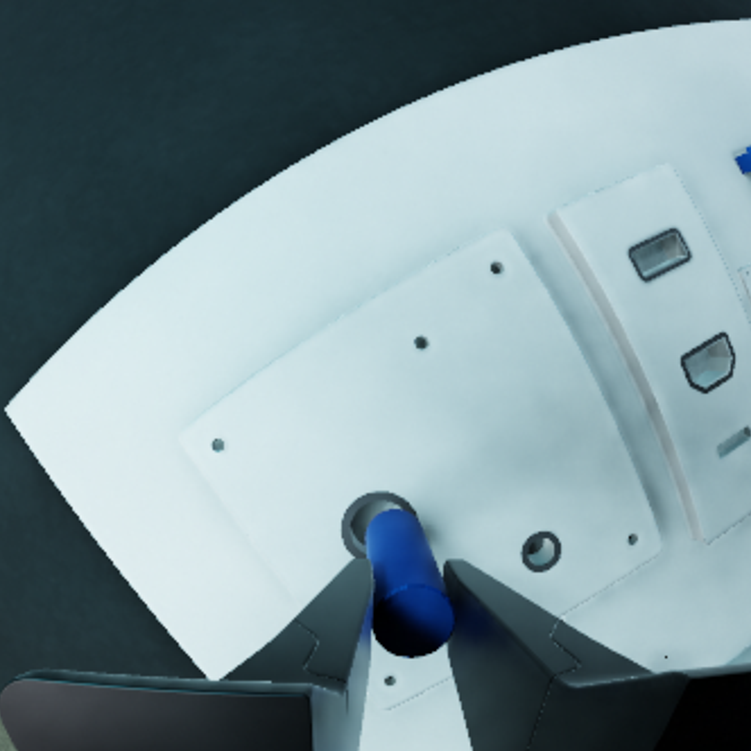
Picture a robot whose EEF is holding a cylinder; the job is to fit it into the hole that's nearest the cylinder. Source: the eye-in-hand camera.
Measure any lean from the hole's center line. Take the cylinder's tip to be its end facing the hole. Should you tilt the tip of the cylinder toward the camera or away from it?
away
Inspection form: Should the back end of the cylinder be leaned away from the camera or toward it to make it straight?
The back end should be leaned 2° toward the camera.
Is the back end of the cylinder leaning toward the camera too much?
No
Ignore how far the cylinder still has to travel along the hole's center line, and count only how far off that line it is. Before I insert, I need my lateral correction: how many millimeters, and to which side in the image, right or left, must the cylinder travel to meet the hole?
4 mm, left
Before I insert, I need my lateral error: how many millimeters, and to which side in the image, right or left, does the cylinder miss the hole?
4 mm, right
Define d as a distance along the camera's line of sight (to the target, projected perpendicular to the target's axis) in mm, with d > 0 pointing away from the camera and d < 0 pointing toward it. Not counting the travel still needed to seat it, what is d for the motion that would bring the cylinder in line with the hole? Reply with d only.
-1
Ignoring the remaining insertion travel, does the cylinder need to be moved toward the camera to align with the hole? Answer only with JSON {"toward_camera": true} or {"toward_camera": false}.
{"toward_camera": true}
